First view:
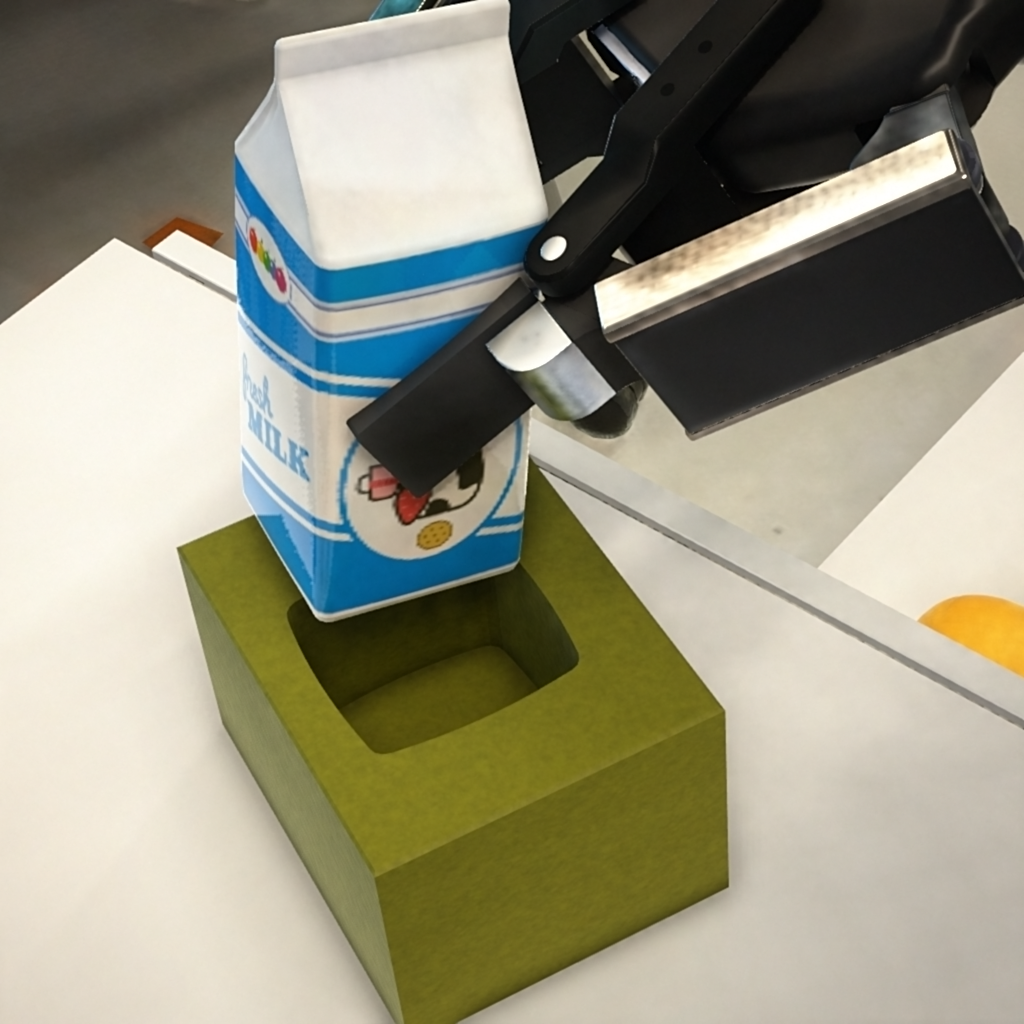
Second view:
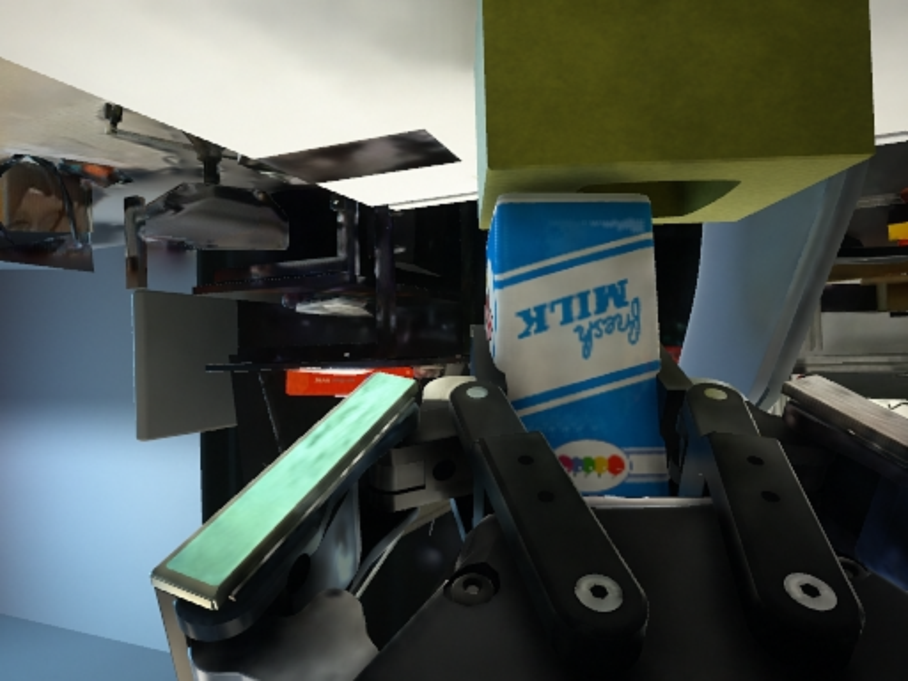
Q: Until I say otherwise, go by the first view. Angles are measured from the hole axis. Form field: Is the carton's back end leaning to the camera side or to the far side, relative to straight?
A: The back end leans 4° to the far side.
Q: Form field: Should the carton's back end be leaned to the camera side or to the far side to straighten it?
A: The back end should be leaned 4° to the camera side.
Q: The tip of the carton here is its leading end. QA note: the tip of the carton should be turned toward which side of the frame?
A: Right
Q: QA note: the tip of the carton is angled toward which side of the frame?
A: Left
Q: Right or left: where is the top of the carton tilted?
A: right
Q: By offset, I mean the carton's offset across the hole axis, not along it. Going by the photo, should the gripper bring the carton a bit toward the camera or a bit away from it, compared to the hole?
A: A bit toward the camera, 22 mm.
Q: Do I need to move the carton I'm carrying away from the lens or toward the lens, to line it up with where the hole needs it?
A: I need to move it toward the lens.
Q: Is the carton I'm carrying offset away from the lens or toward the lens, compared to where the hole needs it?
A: It's offset away from the lens.
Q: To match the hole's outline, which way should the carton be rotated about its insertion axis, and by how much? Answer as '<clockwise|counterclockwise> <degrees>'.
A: counterclockwise 2
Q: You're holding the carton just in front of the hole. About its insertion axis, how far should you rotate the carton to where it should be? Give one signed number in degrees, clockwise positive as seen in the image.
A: -2°
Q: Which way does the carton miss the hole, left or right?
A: left
